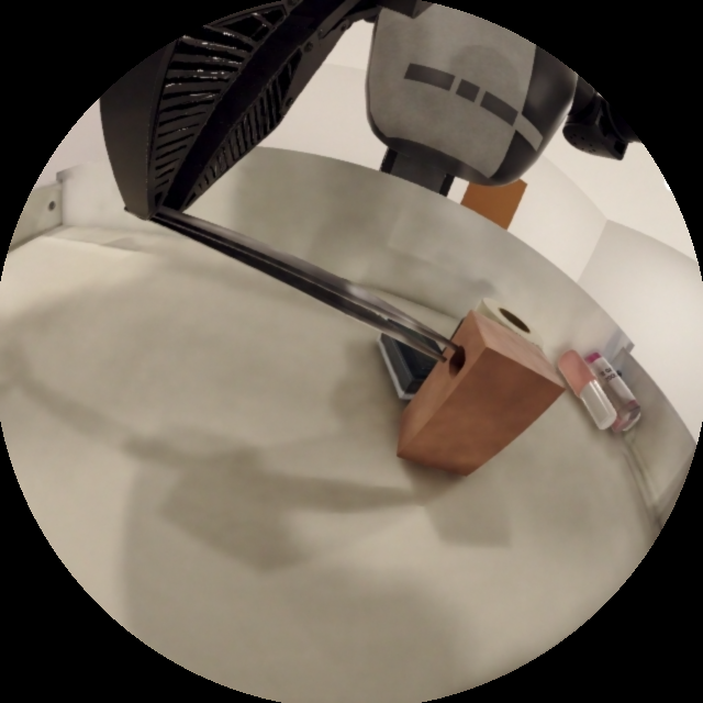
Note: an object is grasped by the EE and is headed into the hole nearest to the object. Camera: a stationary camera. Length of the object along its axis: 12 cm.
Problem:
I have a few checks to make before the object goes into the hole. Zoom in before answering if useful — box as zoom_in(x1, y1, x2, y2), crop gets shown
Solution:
zoom_in(350, 260, 480, 390)
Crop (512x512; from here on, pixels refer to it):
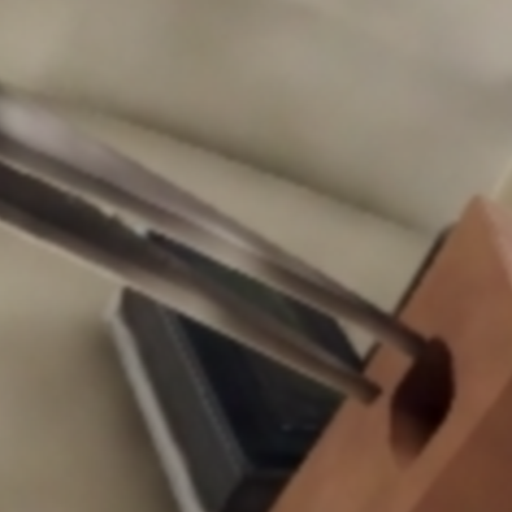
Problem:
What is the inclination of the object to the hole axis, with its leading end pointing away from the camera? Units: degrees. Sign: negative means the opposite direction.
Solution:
14
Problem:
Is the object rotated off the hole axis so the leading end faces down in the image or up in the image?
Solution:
down
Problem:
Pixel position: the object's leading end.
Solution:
(397, 372)
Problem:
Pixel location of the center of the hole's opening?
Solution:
(420, 401)
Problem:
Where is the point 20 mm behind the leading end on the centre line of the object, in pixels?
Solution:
(201, 261)
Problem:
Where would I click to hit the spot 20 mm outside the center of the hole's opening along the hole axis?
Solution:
(200, 307)
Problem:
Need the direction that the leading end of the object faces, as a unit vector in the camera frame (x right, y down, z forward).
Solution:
[0.88, 0.42, 0.24]
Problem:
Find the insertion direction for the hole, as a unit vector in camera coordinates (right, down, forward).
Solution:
[0.93, 0.37, -0.01]
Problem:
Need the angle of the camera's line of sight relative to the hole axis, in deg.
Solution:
67°
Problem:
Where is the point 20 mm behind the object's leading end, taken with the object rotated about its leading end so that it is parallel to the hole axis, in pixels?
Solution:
(176, 278)
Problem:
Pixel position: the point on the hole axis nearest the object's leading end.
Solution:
(394, 390)
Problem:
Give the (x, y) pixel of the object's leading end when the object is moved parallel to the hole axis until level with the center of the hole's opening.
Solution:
(422, 384)
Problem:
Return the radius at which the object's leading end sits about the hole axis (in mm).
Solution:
1.7 mm
